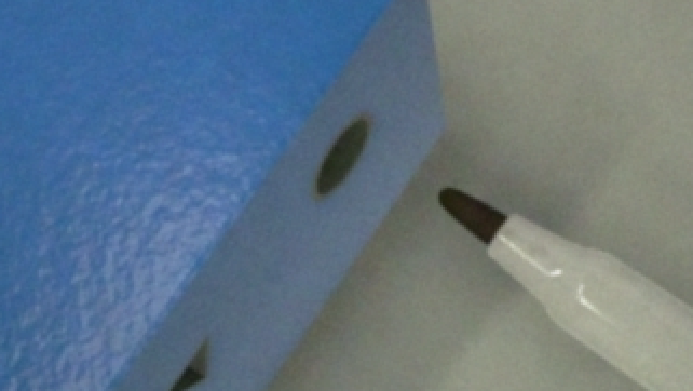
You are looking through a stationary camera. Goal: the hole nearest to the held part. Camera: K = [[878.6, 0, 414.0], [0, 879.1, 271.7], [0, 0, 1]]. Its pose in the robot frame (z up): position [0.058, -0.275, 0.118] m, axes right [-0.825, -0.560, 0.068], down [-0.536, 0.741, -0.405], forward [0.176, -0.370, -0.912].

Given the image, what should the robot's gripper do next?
Tilt the held part's back end 2 degrees toward the top of the picture and 3 degrees toward the viewer, pivoting on its leading end. Move the held part 2.3 mm toward the bottom of the picture and 5.5 mm away from the viewer. Then guide it straight in.

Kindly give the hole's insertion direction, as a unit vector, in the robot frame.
[1.00, 0.00, 0.00]

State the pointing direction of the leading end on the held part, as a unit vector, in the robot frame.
[1.00, -0.01, 0.07]

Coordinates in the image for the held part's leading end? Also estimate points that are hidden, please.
(440, 192)

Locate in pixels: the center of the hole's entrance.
(342, 157)

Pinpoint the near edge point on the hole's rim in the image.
(330, 150)

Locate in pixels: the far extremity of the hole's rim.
(354, 164)

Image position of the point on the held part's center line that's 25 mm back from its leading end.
(662, 343)

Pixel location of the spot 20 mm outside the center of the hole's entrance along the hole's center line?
(504, 260)

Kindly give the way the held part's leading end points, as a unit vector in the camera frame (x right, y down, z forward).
[-0.81, -0.57, 0.12]

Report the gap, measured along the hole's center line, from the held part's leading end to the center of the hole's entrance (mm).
11.8 mm

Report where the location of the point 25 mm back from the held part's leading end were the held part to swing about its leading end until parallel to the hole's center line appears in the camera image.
(670, 336)

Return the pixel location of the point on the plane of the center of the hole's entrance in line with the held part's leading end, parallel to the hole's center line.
(339, 129)
